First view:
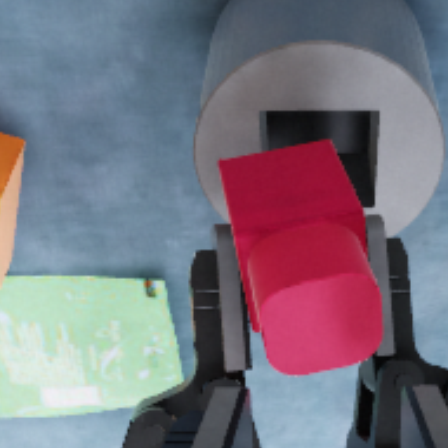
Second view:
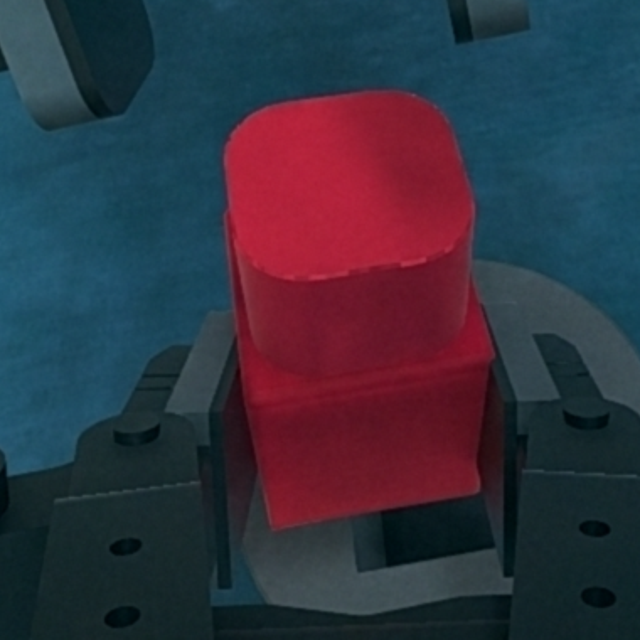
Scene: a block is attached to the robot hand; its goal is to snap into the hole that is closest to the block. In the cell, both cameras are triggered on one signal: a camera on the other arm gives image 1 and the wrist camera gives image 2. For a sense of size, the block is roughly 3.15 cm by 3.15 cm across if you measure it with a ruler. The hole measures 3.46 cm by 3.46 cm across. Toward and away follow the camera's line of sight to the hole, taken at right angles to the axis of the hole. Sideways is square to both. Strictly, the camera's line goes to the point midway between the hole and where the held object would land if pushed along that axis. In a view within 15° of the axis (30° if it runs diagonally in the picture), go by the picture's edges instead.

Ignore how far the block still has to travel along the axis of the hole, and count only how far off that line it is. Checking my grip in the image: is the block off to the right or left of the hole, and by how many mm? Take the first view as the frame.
Left, 11.0 mm
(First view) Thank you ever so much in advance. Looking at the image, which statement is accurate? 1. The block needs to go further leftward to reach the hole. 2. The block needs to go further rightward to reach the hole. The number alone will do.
2
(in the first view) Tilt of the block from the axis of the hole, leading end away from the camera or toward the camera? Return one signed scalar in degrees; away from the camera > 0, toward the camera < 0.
6
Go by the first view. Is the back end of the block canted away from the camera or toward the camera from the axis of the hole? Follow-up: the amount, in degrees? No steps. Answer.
toward, 6°
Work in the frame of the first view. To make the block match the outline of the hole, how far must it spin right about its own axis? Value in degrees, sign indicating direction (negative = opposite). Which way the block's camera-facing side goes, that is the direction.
4
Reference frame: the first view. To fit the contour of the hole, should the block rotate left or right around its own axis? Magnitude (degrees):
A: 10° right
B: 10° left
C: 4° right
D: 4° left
C
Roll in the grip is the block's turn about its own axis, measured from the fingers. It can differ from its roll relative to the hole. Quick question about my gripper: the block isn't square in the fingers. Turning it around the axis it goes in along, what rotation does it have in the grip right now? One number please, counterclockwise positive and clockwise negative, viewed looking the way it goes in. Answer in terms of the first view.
9°
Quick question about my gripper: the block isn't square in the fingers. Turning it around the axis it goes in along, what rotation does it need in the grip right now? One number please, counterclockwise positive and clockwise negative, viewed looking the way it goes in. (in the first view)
-9°
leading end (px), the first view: (281,198)
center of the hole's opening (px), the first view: (319,162)
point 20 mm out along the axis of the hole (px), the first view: (320,202)
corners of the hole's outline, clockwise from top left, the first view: (258,110), (380,109), (374,208), (265,209)
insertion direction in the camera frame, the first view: [-0.02, -0.72, 0.69]
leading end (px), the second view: (360,418)
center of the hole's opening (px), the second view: (445,451)
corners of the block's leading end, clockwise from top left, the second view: (250,350), (436,319), (481,493), (271,533)
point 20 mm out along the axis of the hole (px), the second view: (427,405)
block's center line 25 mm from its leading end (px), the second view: (355,330)
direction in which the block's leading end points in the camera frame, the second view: [-0.01, 0.67, 0.74]
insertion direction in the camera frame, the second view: [0.17, 0.57, 0.80]
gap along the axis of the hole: 18.7 mm
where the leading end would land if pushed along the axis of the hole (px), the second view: (382,459)
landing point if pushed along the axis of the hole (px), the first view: (283,160)
